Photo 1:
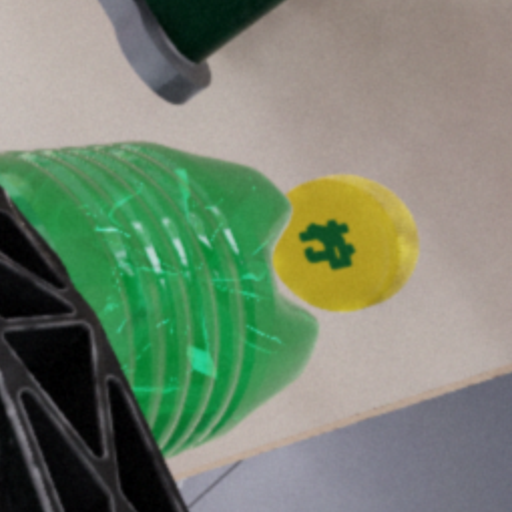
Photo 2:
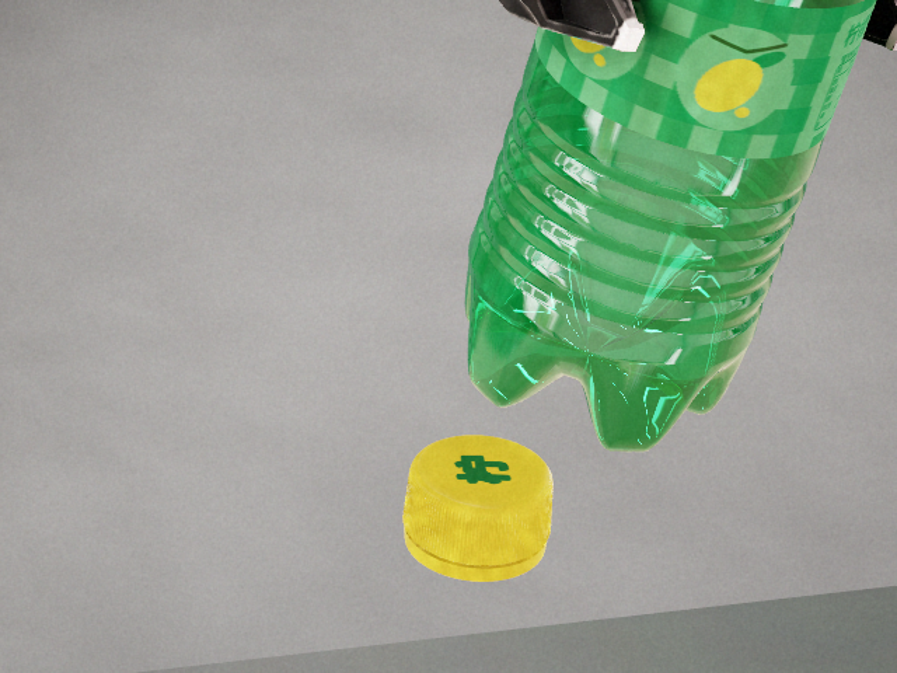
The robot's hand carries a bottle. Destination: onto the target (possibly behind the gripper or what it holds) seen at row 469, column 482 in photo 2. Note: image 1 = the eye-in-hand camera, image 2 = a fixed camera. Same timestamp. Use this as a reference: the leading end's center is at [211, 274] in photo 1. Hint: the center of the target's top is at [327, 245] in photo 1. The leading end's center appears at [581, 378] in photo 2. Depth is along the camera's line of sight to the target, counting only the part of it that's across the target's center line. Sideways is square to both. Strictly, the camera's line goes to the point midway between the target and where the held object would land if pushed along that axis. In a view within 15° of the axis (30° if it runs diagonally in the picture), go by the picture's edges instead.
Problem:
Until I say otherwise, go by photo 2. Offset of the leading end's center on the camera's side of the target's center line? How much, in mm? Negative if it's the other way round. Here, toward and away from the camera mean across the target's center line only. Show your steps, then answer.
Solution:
Photo 2: leading end at [581, 378], target at [482, 469]
Photo 1: leading end at [211, 274], target at [327, 245]
Let g be the gap along the axis, d the offset away from photo 2's camera, and s the offset to the right in photo 2
s ≈ 17.7 mm
In photo 2 it looks 19.9 mm out along the axis: 0.84 g + 0.54 d - 0.01 s = 19.9
In photo 1 it looks -1.3 mm across the axis (down is positive): 0.97 d - 0.25 s = -1.3
Solving: g = 21.8 mm, d = 3.2 mm
Answer: -3.2
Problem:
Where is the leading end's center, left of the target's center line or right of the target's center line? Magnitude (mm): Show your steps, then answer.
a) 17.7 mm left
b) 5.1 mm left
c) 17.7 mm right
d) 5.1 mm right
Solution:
Leading end at [581, 378], target at [482, 469]
Gap along the axis ≈ 21.7 mm
Pushed straight on, it lands at [570, 470]
Its miss has a component of 87.9 px right
Scale that way ≈ 4.96 px/mm
Offset = 87.9 / 4.96 = 17.7 mm
Answer: c
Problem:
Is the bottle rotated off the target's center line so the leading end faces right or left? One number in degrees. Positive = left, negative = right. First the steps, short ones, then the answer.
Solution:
Leading end at [581, 378]
50 mm back along its center line: [652, 164]
If it were straight, that would be at [606, 157]
The difference has a component of 46.8 px right
At about 5.23 px/mm, that's 46.8 / 5.23 = 8.9 mm
Its tail end leans asin(8.9 / 50) = 10° that way, so its leading end points left
Answer: 10
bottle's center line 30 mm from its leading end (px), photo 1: [117, 296]
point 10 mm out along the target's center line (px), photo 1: [311, 250]
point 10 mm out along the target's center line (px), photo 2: [486, 427]
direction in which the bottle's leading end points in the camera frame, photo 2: [-0.26, 0.83, 0.50]
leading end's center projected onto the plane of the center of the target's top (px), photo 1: [252, 262]
